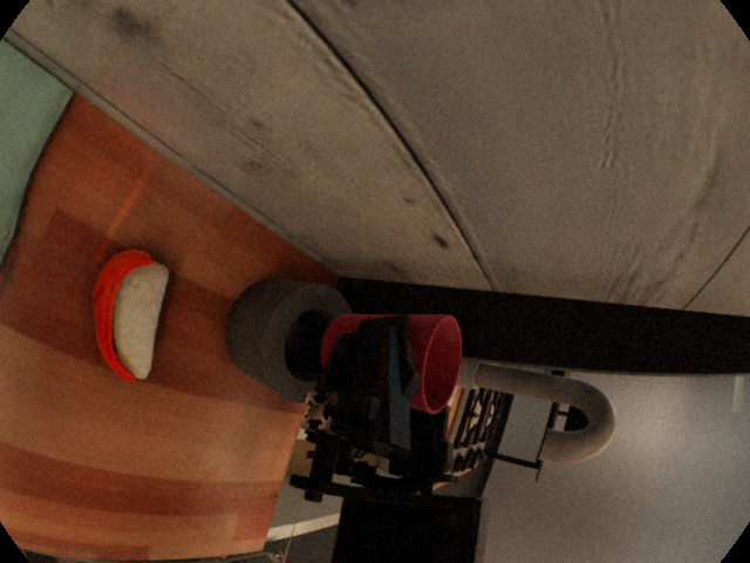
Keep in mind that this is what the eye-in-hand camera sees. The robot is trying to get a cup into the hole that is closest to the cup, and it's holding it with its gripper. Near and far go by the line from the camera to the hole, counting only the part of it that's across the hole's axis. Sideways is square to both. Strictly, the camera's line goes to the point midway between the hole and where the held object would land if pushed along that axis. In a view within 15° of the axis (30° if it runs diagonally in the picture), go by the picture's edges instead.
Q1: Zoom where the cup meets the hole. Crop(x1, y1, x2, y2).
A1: crop(230, 220, 460, 450)
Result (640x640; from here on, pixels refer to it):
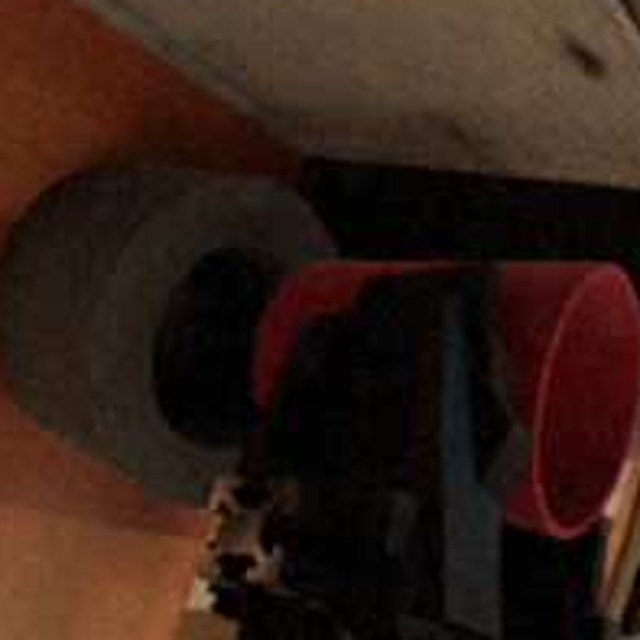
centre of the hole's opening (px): (236,348)
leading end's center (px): (314,352)
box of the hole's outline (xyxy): [151, 243, 309, 449]
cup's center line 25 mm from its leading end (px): (429,374)
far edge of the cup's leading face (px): (367,369)
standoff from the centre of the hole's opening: 18 mm
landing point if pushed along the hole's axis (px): (246,332)
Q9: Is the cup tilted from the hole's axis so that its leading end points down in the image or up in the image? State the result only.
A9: down
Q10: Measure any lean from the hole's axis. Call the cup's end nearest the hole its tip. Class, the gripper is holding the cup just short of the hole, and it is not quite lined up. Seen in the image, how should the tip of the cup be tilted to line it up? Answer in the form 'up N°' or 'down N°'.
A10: up 3.9°
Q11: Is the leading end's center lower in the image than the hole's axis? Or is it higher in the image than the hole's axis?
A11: higher
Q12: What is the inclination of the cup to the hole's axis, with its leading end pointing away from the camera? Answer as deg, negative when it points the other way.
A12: -0.6
